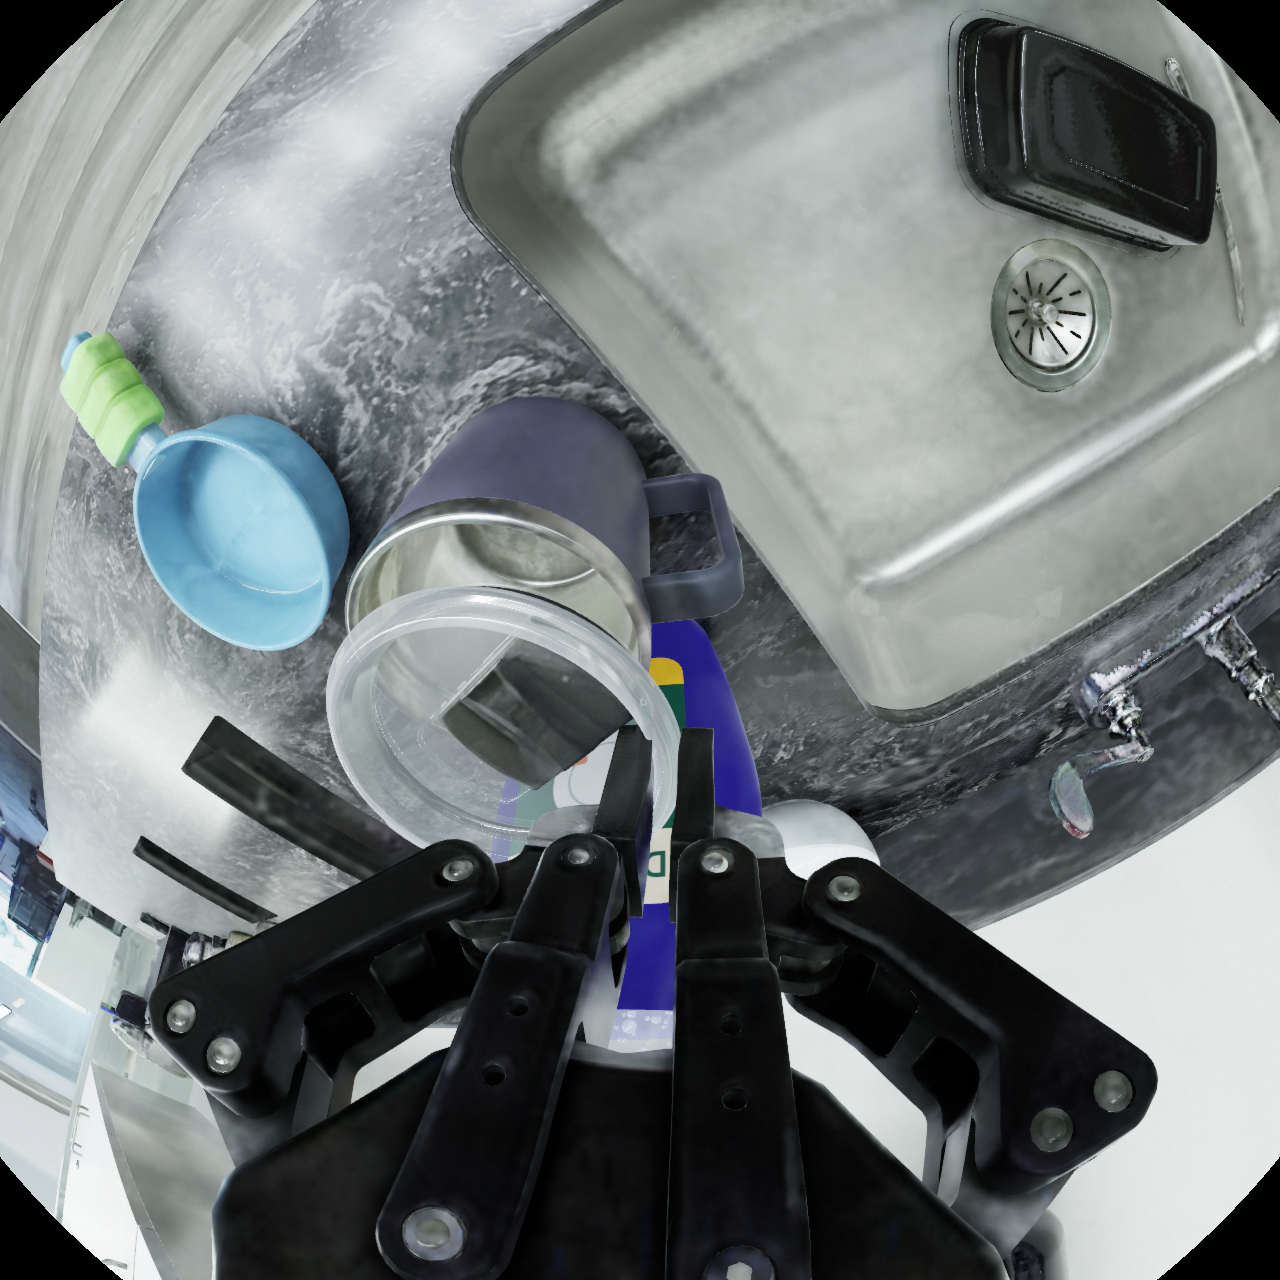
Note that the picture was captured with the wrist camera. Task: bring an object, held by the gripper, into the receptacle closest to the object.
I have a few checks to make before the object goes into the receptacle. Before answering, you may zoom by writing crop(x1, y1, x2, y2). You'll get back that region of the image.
crop(210, 320, 850, 960)
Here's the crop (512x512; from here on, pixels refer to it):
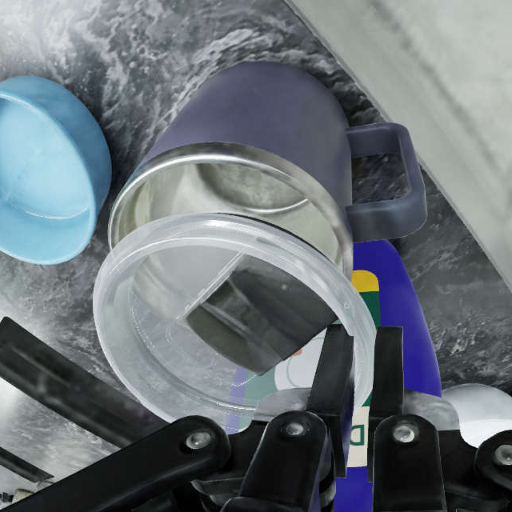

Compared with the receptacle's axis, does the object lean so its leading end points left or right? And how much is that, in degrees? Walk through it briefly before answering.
Leading end at (238, 321)
10 mm back along its center line: (230, 342)
If it were straight, that would be at (233, 346)
The difference has a component of 3.8 px left
At about 3.3 px/mm, that's 3.8 / 3.3 = 1.2 mm
Its back end leans asin(1.2 / 10) = 7° that way, so its leading end points right
So: 7° right

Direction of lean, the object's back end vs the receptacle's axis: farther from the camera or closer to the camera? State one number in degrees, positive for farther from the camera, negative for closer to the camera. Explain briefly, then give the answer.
If it were straight, the object would be seen about 51° from end-on
It's seen about 42° from end-on
Its back end leans 51 - 42 = 9° closer to the camera, so its leading end points farther from the camera
So: -9

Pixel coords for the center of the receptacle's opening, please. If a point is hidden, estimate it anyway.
(224, 267)

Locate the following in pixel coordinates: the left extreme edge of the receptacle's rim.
(114, 236)

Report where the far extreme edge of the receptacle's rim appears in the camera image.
(209, 337)

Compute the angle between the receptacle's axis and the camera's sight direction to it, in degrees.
45

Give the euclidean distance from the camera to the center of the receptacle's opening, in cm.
16.1 cm

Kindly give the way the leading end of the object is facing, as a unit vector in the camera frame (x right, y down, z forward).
[0.07, -0.51, 0.86]

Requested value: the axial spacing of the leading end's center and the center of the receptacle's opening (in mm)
22.2

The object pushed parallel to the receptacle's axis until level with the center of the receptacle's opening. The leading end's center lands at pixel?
(249, 274)

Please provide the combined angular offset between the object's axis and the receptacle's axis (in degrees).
11
